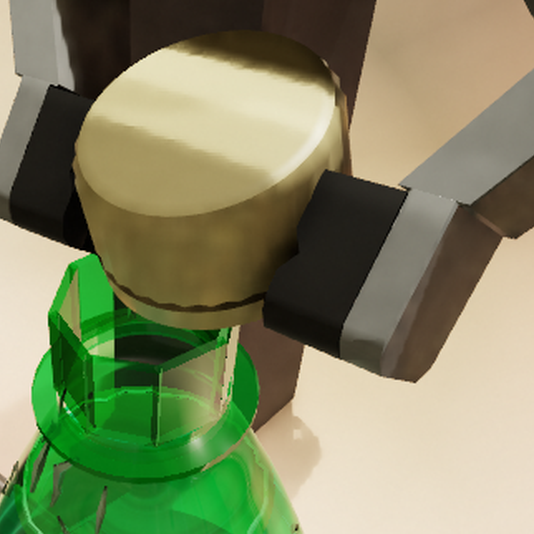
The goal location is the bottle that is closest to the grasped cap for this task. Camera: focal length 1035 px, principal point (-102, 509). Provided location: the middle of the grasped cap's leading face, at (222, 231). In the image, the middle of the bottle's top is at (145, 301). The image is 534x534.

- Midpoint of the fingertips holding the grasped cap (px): (175, 300)
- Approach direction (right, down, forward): [0.18, 0.55, 0.82]
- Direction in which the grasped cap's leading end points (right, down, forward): [0.38, 0.46, 0.80]
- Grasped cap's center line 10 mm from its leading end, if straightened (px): (228, 167)
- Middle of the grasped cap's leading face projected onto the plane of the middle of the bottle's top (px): (218, 275)

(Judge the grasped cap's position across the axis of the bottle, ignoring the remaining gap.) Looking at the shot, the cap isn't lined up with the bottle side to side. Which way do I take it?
Left

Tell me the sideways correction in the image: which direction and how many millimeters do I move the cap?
Left, 9.1 mm

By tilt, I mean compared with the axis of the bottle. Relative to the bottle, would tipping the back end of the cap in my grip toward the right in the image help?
Yes

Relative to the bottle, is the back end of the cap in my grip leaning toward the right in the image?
No

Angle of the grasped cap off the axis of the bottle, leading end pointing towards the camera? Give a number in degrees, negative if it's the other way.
-6

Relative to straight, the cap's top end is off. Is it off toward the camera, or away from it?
toward

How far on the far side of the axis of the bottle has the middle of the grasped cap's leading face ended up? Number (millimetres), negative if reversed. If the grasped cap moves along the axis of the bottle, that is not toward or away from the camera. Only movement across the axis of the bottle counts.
4.9

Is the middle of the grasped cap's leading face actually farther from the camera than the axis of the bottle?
Yes
